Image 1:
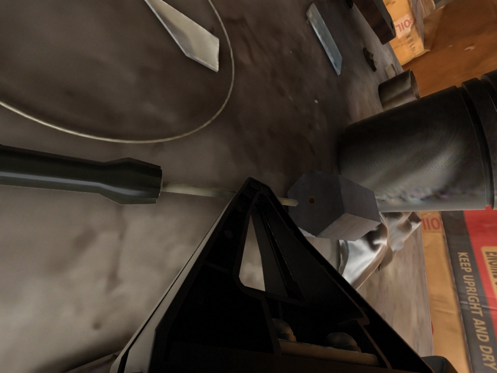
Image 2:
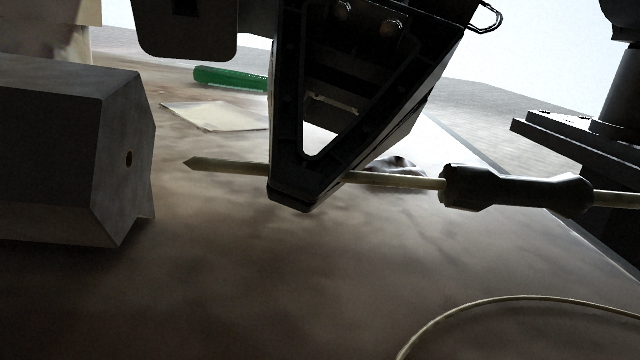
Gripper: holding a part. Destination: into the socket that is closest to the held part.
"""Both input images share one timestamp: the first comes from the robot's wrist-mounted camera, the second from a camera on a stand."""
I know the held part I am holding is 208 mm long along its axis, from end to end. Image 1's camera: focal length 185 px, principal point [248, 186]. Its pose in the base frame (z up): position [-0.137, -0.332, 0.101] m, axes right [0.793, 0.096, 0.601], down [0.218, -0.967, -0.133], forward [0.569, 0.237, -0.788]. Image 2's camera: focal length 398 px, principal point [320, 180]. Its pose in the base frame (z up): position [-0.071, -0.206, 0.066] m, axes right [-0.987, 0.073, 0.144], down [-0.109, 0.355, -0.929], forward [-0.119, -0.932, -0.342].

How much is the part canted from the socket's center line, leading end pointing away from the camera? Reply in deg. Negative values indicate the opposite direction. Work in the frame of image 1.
1

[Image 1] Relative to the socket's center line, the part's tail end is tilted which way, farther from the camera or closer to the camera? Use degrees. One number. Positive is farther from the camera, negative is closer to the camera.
-1

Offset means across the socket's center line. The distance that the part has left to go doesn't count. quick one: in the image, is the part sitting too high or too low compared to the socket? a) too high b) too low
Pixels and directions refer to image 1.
b

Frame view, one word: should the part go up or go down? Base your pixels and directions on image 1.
up

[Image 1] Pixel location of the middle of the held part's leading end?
[298, 203]

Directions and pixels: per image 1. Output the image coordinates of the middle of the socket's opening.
[311, 200]

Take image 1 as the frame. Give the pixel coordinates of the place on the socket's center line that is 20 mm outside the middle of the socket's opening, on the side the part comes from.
[291, 194]

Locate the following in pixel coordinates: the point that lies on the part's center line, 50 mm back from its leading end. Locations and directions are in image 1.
[228, 194]

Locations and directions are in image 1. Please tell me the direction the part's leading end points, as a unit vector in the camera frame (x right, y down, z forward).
[0.80, 0.14, 0.58]

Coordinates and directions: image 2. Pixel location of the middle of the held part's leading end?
[182, 162]

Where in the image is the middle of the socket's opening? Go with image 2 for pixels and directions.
[129, 159]

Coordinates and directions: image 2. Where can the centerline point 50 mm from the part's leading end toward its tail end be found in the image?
[356, 177]

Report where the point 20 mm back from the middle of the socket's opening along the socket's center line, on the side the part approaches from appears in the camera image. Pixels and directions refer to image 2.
[207, 168]

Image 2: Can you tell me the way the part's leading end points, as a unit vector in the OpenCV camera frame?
[-0.98, -0.08, -0.20]

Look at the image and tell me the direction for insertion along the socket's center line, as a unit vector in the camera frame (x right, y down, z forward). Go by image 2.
[-0.99, -0.11, -0.12]

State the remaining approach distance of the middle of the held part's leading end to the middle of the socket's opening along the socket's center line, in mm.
13 mm

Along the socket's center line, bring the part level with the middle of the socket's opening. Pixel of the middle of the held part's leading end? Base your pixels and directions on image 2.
[134, 157]

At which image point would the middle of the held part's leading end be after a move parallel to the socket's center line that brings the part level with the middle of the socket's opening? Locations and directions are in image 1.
[310, 206]

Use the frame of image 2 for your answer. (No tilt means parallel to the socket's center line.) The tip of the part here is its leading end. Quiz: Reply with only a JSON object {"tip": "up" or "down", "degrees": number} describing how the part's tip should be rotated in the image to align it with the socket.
{"tip": "up", "degrees": 2}

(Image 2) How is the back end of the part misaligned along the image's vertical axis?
Tilted up
